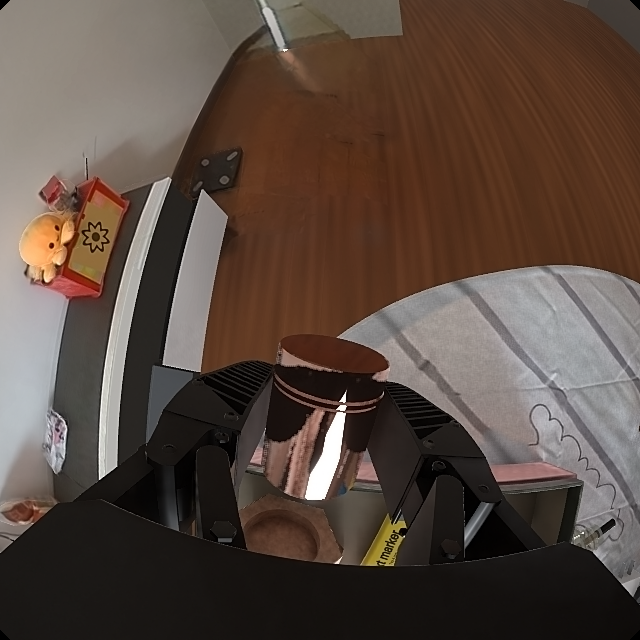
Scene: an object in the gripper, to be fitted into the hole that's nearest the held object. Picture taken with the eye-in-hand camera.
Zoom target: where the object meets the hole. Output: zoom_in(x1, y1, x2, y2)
zoom_in(100, 270, 470, 640)
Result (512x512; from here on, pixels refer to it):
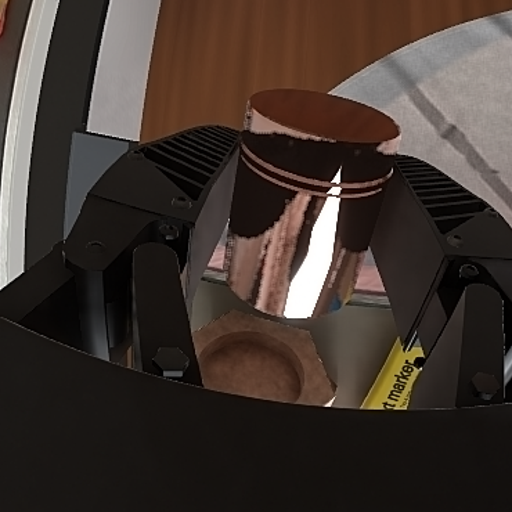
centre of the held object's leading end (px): (288, 275)
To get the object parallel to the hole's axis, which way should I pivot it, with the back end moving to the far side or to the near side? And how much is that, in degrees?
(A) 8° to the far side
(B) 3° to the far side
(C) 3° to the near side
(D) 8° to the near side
D
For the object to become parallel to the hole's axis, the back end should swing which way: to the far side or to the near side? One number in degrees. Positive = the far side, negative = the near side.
-8
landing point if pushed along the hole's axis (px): (269, 370)
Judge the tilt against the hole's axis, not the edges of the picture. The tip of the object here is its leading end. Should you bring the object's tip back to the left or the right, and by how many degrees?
The right, 2°
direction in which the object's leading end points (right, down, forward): [-0.19, 0.96, 0.19]
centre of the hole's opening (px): (250, 373)
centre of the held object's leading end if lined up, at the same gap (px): (263, 277)
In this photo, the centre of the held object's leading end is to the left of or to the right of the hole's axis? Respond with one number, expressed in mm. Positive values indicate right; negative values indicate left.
7.8
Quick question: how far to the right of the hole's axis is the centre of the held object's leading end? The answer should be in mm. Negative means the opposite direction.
7.8
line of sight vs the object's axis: 52°
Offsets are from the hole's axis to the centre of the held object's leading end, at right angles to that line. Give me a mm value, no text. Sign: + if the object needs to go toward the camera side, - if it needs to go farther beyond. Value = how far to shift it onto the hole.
3.0
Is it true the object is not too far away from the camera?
No
